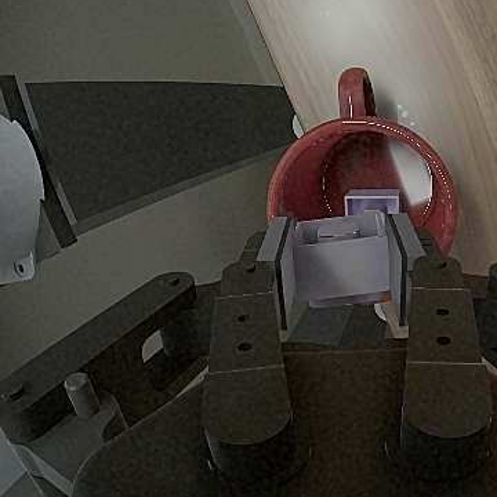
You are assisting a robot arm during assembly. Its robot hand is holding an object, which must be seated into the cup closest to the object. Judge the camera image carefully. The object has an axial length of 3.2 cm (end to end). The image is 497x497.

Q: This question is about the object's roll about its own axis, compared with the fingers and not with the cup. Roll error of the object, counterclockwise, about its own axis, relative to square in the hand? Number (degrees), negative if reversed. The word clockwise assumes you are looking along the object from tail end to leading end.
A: 6
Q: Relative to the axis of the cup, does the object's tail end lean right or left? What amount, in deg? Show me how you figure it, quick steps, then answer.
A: Leading end at [341, 240]
30 mm back along its center line: [342, 267]
If it were straight, that would be at [323, 267]
The difference has a component of 18.3 px right
At about 2.96 px/mm, that's 18.3 / 2.96 = 6.2 mm
Its tail end leans asin(6.2 / 30) = 12° that way, so its leading end points left
So: right, 12°
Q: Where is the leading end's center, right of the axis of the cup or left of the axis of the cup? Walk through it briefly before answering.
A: Leading end at [341, 240], cup at [359, 215]
Gap along the axis ≈ 37.6 mm
Pushed straight in, it lands at [356, 216]
Its miss has a component of 2.2 px left
Scale that way ≈ 2.09 px/mm
Offset = 2.2 / 2.09 = 1.1 mm
So: left
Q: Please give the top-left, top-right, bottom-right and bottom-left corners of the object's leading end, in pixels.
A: [297, 222], [378, 211], [383, 257], [305, 267]
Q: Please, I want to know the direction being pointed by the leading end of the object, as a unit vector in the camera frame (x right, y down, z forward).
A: [-0.04, -0.25, 0.97]
